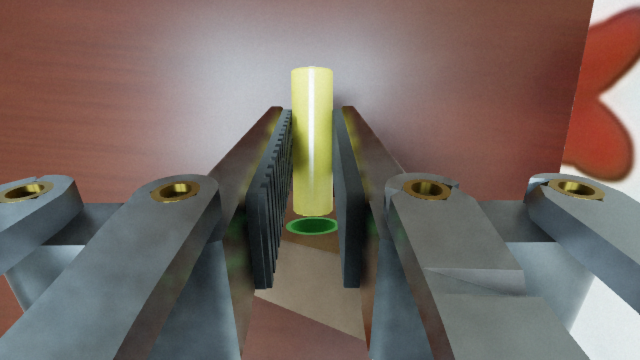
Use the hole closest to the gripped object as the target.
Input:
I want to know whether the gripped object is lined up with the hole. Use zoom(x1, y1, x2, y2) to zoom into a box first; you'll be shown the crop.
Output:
zoom(230, 80, 450, 300)
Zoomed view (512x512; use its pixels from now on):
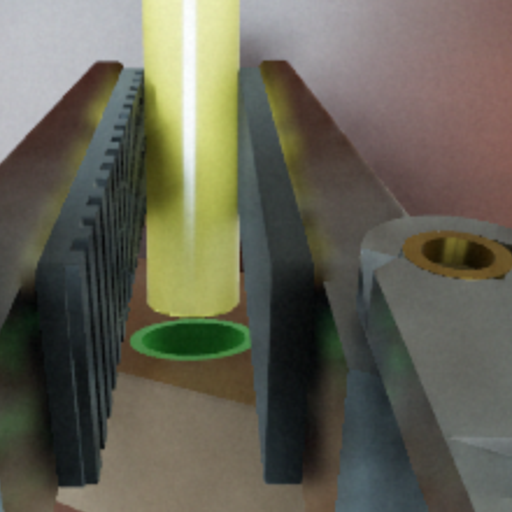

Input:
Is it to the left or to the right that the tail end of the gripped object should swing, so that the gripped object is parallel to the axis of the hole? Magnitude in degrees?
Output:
left, 1°

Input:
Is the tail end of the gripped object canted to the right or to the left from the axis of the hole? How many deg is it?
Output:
right, 1°

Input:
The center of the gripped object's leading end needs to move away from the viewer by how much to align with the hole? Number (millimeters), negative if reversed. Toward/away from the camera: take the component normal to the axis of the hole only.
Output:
9.3

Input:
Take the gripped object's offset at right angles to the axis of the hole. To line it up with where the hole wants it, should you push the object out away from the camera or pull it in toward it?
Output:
Push out

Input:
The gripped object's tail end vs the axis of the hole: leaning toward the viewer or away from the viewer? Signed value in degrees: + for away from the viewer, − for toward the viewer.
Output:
0

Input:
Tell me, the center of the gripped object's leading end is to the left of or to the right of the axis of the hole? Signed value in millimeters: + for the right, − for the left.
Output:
0.1
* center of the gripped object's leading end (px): (193, 314)
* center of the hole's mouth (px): (193, 337)
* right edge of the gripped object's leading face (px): (235, 313)
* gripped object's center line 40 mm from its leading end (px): (191, 47)
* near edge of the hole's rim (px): (194, 355)
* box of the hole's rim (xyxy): [141, 322, 245, 355]
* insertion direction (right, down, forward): [0.02, 0.98, 0.18]
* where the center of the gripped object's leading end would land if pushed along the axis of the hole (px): (194, 356)
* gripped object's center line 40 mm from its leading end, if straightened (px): (186, 47)
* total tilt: 1°
